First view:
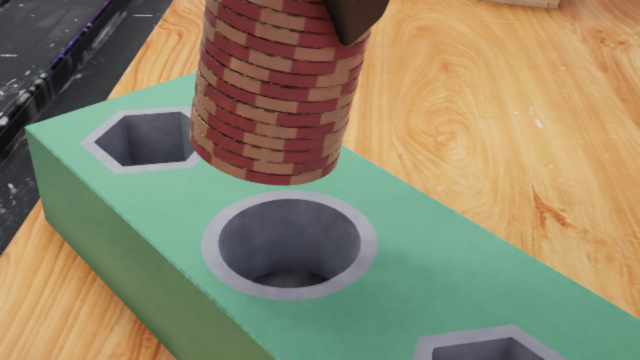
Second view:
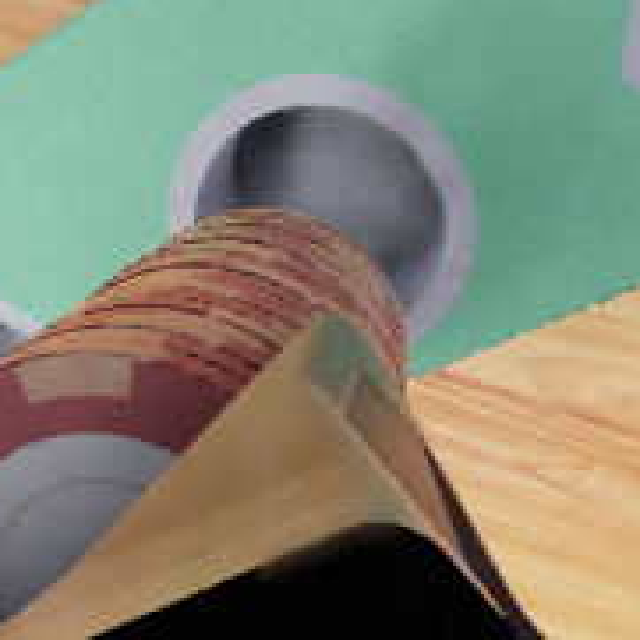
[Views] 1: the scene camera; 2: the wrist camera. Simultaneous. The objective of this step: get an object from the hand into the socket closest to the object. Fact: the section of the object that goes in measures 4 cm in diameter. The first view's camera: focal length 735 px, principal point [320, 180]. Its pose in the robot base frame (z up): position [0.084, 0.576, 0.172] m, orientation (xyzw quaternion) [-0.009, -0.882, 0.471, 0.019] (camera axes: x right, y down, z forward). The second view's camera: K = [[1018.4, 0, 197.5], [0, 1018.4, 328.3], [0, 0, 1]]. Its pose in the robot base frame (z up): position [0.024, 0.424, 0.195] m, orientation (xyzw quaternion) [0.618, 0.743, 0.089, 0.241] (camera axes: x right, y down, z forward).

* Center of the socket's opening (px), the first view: [289, 239]
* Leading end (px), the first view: [265, 143]
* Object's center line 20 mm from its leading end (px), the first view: [277, 74]
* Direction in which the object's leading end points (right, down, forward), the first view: [-0.20, 0.83, 0.53]
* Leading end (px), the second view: [263, 349]
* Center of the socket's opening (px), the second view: [316, 230]
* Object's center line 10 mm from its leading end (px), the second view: [250, 371]
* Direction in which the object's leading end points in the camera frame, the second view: [0.24, -0.27, 0.93]
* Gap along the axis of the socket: 30.9 mm
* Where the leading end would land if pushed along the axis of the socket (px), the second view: [300, 265]
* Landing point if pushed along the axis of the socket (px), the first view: [266, 236]

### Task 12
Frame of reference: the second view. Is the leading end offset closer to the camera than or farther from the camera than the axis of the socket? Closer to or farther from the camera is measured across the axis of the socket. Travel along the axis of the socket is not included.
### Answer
Farther

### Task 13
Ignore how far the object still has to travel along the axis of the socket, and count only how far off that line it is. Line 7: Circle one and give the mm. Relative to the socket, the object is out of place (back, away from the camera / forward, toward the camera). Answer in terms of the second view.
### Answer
Back, away from the camera, 6.8 mm

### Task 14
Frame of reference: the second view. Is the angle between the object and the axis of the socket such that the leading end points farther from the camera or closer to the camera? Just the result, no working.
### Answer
Farther

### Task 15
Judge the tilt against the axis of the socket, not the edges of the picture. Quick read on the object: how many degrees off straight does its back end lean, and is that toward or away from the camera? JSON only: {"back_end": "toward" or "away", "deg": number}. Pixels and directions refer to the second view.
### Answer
{"back_end": "toward", "deg": 10}
